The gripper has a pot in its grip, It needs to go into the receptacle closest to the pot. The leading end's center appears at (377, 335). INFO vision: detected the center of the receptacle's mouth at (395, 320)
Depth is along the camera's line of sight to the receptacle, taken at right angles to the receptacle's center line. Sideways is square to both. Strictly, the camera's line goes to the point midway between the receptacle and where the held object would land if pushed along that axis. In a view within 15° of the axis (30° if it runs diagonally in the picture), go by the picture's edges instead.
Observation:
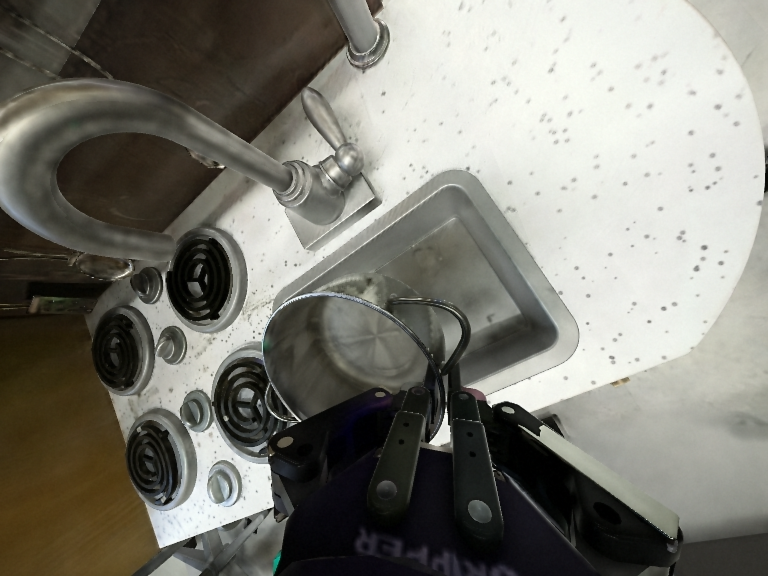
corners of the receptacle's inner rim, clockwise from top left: (278, 305), (456, 178), (566, 340), (343, 440)
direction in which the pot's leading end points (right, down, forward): [0.33, -0.36, 0.87]
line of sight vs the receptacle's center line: 19°
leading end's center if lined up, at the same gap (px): (385, 324)
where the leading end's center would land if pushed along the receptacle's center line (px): (387, 329)
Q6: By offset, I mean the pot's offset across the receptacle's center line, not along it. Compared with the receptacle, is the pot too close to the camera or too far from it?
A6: Too far
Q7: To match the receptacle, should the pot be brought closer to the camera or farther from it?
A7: Closer
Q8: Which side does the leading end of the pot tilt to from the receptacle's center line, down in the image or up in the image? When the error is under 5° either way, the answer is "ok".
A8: up
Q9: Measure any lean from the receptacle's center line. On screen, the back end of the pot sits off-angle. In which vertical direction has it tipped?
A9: Down
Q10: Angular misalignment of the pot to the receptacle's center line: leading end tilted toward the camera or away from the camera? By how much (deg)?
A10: toward, 11°
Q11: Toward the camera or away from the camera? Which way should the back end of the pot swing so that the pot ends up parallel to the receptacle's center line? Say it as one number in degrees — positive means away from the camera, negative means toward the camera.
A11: -11
